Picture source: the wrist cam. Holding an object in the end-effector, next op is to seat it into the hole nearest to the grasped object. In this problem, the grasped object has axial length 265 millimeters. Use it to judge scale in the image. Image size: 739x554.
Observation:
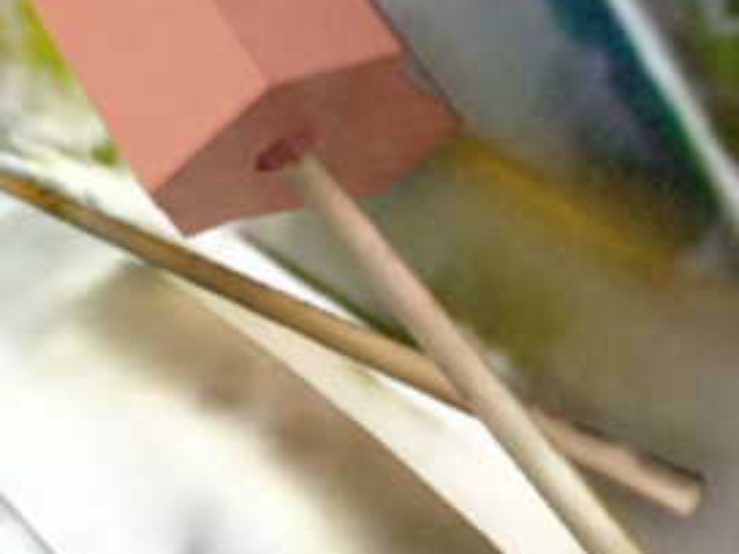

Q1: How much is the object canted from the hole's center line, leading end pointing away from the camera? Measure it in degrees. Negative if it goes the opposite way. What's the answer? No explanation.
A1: -3
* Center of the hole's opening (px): (289, 148)
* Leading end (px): (296, 160)
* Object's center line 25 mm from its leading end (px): (420, 312)
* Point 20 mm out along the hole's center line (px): (373, 277)
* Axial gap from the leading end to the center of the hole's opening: 1.7 mm
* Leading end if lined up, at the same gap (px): (296, 159)
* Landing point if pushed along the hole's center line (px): (289, 149)
